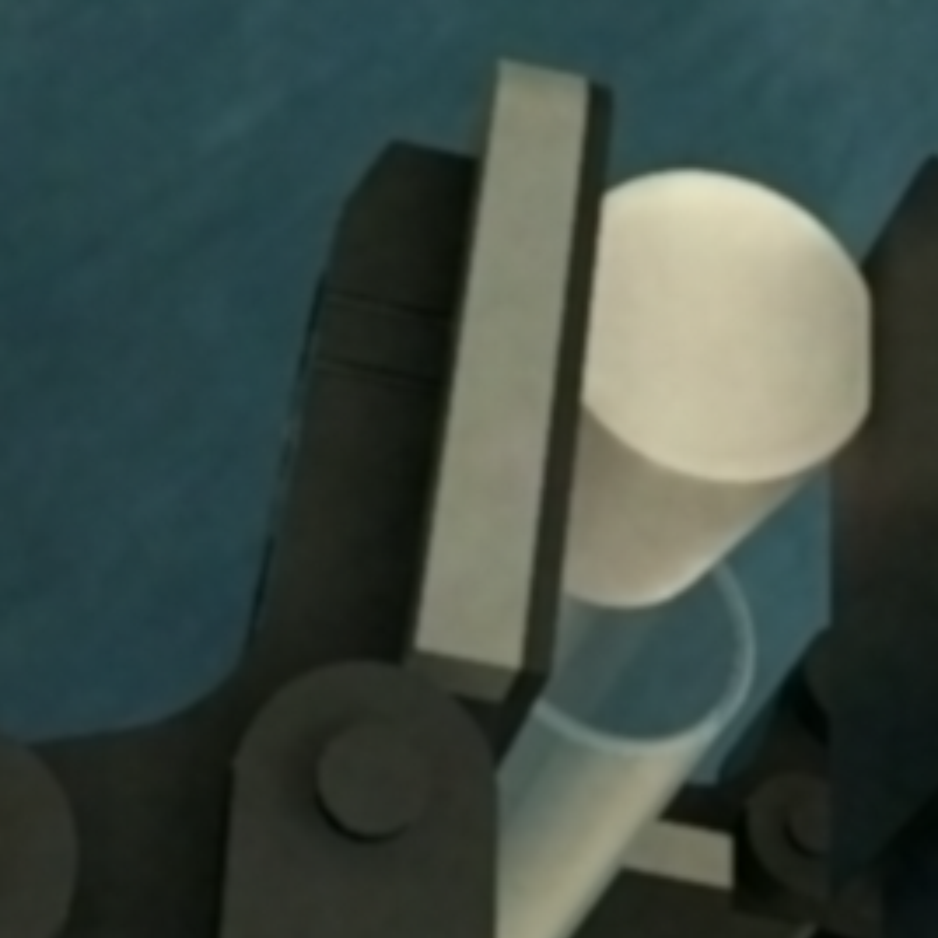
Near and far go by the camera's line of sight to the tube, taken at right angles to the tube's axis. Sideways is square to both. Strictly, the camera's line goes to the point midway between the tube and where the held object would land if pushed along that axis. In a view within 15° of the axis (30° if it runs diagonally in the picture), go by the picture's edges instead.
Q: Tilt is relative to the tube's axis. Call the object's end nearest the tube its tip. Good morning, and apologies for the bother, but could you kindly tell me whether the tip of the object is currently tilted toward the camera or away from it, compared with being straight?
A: Away
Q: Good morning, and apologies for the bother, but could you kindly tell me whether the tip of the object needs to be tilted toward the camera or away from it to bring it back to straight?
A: Toward
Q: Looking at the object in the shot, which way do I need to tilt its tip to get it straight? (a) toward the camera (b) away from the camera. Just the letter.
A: a
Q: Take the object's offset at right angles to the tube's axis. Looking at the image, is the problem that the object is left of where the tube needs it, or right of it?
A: It's left of it.
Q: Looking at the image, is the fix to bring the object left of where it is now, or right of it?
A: The fix is to bring it right.
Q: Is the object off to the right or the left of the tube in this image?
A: The left
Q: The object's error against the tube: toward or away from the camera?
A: Toward
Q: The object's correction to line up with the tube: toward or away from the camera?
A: Away
